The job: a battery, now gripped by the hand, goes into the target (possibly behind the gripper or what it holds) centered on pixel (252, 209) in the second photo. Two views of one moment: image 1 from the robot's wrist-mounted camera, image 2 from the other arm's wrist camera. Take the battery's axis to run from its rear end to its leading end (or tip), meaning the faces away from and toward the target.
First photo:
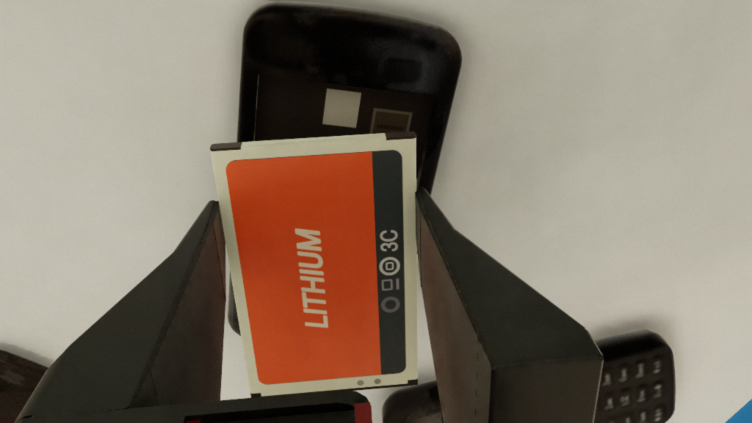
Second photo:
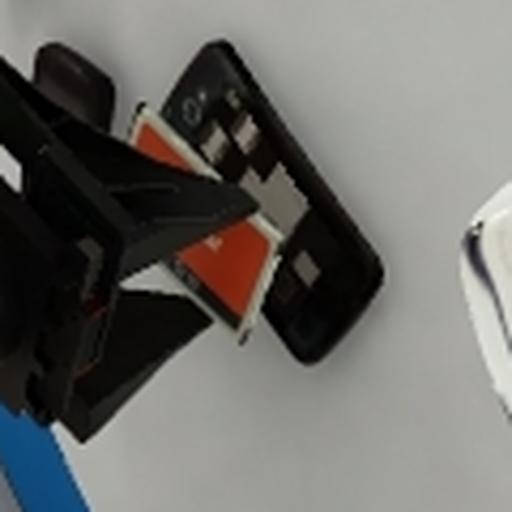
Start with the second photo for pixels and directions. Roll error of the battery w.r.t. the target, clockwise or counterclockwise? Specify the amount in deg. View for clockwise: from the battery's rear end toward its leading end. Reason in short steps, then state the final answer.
Across its leading end, its midline runs from (125, 156) to (265, 292)
Matched to the target, that would run from (132, 141) to (258, 306)
So it's rolled about 11° counterclockwise
Answer: 11° counterclockwise

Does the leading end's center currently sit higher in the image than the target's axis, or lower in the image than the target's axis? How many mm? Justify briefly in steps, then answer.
Leading end at (193, 223), target at (252, 209)
Gap along the axis ≈ 34.4 mm
Pushed straight in, it lands at (250, 198)
Its miss has a component of 10.5 px toward the top of the picture
Scale that way ≈ 2.45 px/mm
Offset = 10.5 / 2.45 = 4.3 mm
Answer: 4.3 mm higher

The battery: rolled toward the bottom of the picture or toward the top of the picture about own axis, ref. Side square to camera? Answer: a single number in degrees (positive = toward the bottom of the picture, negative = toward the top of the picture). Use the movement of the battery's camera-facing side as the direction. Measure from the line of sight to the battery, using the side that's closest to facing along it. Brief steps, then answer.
Across its leading end, its midline runs from (125, 156) to (265, 292)
Square to the camera, that would run from (151, 120) to (238, 324)
So it's rolled about 32° toward the top of the picture
Answer: -32

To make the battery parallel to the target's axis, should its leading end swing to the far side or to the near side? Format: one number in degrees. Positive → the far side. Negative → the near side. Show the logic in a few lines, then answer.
If it were straight, the battery would be seen about 50° from end-on
It's seen about 48° from end-on
Its rear end leans 50 - 48 = 2° to the near side, so its leading end points to the far side
Answer: -2
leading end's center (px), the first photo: (325, 273)
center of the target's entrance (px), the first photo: (332, 206)
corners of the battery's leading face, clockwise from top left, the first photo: (211, 143), (414, 131), (416, 377), (251, 391)
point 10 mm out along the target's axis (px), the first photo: (333, 221)
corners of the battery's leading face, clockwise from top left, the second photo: (144, 101), (287, 239), (246, 342), (109, 208)
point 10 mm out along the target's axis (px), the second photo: (236, 216)
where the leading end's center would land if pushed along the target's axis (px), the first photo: (324, 214)

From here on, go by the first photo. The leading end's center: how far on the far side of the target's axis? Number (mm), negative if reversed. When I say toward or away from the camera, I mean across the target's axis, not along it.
3.2

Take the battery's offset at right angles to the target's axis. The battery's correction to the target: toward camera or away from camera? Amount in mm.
Toward camera, 3.2 mm.
